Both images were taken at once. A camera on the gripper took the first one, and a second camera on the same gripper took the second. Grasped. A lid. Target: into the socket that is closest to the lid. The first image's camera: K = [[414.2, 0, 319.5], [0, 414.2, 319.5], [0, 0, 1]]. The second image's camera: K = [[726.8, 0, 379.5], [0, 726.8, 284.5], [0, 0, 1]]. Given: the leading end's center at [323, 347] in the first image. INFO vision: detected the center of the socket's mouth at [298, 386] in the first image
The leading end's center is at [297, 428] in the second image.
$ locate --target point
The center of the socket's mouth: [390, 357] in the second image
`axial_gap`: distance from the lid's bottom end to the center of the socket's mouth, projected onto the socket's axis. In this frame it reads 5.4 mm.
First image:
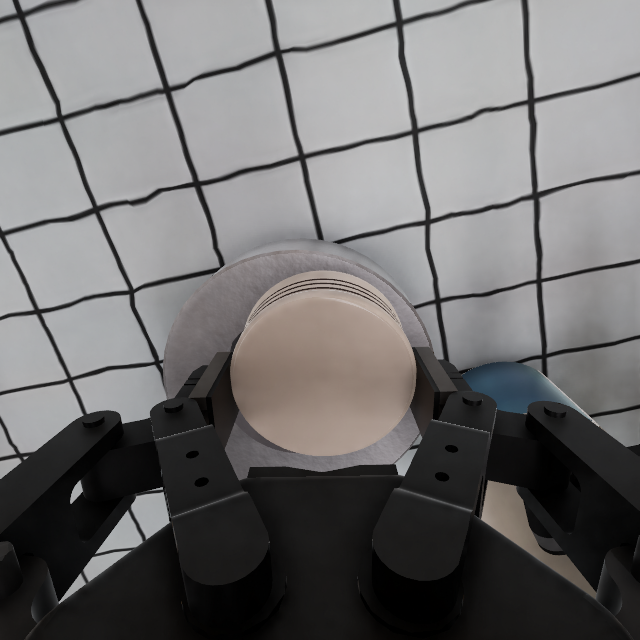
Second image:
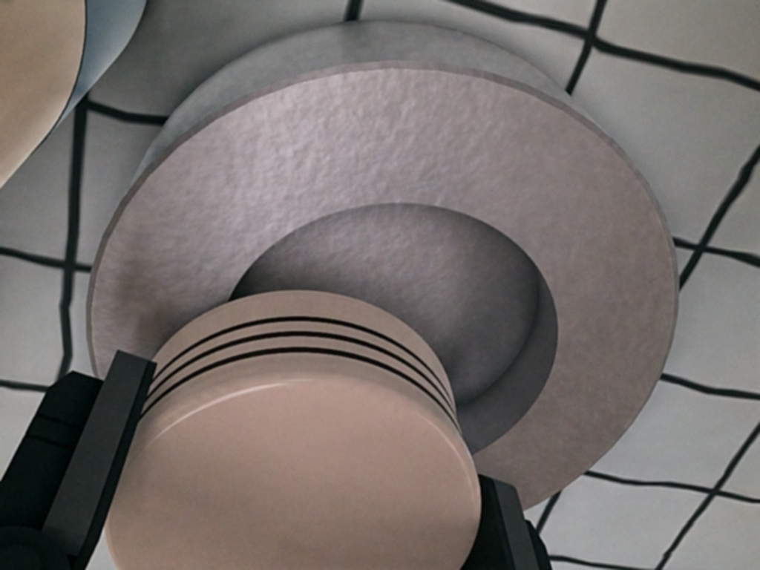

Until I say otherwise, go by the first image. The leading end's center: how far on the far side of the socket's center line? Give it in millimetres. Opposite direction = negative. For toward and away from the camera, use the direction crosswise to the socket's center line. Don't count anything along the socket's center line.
-21.2
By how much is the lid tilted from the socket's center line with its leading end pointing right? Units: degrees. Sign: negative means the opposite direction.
-1.1
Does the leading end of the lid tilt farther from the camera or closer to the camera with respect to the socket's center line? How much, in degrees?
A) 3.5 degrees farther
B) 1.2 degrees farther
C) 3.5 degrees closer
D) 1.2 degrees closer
C
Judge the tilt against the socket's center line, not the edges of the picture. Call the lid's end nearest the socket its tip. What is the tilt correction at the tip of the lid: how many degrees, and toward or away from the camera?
3.5° away from the camera
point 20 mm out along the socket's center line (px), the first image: [295, 412]
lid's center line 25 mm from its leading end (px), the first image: [323, 380]
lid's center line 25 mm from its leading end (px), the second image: [297, 523]
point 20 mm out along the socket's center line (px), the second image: [400, 426]
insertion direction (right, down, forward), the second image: [-0.08, -0.53, 0.85]
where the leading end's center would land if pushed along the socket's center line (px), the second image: [298, 410]
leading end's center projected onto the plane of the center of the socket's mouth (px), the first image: [323, 342]
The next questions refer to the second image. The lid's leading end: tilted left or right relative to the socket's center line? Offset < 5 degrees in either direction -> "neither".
neither
